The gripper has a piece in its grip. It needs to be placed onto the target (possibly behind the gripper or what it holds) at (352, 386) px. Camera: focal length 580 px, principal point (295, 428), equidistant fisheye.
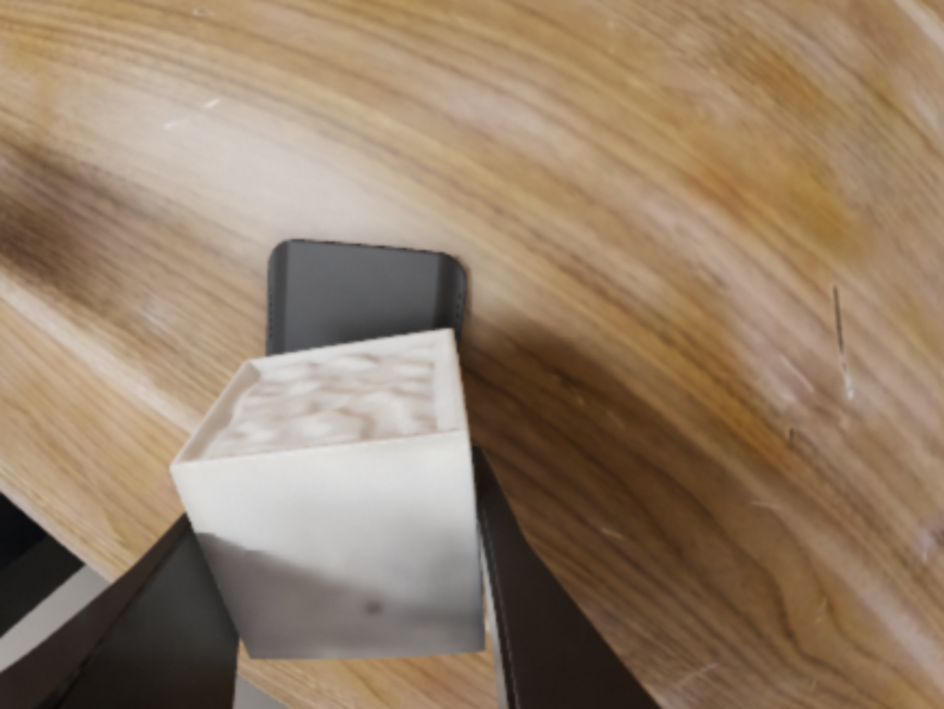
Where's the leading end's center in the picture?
(365, 437)
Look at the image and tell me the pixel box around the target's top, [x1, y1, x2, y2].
[274, 238, 446, 523]
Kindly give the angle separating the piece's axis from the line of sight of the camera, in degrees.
30 degrees
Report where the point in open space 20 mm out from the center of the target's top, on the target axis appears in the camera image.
(333, 406)
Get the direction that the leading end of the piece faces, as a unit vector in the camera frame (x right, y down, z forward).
[0.20, -0.47, 0.86]
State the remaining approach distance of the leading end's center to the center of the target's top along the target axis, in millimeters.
34 mm
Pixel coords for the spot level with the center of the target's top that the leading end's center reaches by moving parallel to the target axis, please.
(392, 397)
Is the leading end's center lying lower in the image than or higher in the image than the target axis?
Lower
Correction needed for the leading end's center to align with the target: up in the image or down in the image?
Up
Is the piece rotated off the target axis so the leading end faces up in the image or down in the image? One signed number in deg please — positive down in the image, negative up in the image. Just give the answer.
-6
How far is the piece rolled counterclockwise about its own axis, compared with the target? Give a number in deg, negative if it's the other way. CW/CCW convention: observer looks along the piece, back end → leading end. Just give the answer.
15
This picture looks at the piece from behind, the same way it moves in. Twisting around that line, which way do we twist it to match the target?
Clockwise.
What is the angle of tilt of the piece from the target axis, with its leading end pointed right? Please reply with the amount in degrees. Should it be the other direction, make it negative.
-9
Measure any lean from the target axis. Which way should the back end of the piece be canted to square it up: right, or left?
It should be canted left.
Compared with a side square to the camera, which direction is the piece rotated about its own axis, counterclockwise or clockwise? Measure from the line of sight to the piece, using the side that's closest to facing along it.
Counterclockwise
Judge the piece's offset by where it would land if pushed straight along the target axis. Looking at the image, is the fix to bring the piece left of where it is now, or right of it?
The fix is to bring it left.
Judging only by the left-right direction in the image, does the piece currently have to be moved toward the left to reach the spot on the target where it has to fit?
Yes
